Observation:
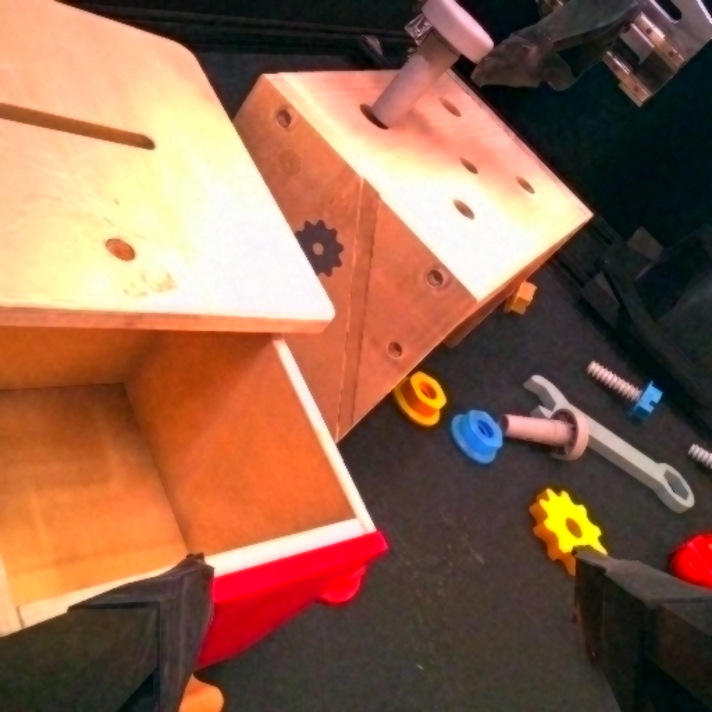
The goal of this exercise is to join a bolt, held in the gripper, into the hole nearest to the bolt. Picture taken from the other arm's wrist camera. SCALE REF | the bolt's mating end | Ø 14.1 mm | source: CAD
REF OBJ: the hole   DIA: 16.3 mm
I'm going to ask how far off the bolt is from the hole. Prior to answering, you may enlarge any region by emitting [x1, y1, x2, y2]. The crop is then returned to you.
[290, 40, 440, 190]
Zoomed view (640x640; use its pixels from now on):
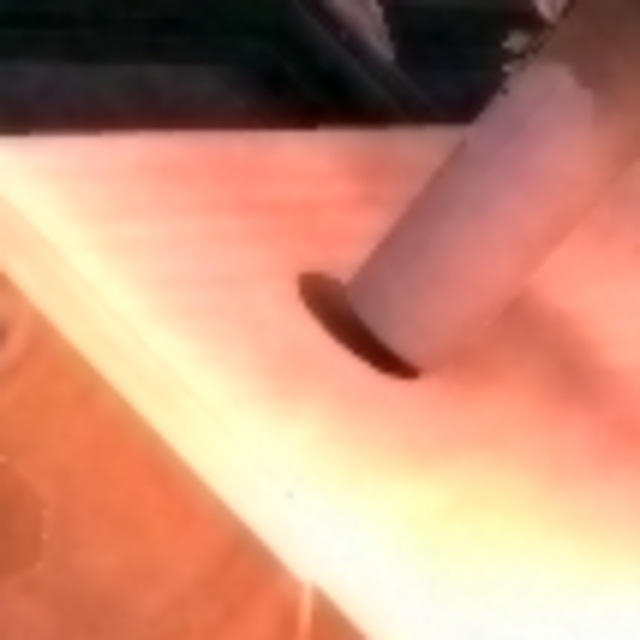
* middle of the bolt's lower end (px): [391, 332]
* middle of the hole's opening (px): [360, 325]
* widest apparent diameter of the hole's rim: 157 px
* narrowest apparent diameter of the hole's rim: 53 px
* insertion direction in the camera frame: [-0.58, 0.61, 0.55]
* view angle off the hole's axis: 70°
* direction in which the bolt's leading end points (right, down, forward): [-0.63, 0.62, 0.47]
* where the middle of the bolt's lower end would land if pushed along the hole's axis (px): [385, 340]
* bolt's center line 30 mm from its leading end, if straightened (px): [568, 105]

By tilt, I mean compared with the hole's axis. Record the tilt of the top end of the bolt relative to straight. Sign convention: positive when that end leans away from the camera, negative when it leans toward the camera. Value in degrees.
5°

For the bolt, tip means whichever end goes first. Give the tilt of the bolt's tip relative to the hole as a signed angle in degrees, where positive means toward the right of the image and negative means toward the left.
-3°

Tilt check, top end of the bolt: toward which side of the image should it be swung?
Left

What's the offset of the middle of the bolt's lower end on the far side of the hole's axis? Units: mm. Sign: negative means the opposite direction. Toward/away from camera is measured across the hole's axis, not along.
1.5
